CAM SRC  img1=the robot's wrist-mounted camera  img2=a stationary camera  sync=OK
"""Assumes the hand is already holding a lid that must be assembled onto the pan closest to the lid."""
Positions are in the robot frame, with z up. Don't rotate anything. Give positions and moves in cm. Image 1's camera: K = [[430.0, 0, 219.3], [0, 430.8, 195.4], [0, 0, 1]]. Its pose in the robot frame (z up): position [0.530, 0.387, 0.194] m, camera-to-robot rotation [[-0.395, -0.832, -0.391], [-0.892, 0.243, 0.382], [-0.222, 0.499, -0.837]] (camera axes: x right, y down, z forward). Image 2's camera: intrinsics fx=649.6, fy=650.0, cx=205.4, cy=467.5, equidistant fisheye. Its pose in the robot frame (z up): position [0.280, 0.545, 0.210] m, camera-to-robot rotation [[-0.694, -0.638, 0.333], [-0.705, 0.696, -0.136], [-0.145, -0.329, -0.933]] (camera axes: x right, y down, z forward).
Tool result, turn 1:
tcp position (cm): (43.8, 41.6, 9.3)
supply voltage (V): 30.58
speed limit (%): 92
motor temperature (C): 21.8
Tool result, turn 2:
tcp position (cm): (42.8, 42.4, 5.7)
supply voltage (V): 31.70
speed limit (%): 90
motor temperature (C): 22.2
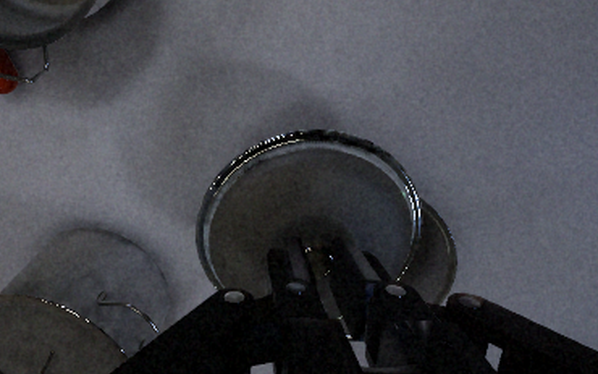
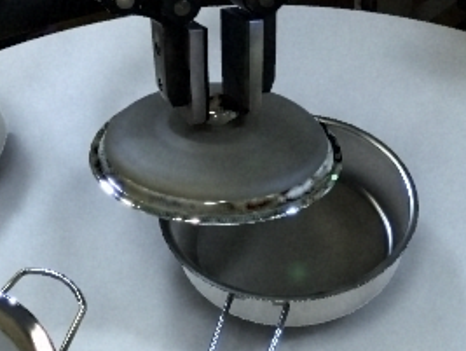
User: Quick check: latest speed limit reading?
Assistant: 90%

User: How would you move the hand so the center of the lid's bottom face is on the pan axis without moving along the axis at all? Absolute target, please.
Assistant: (39.9, 41.8, 5.7)

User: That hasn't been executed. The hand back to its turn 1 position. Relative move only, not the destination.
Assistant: (1.0, -0.8, 3.6)
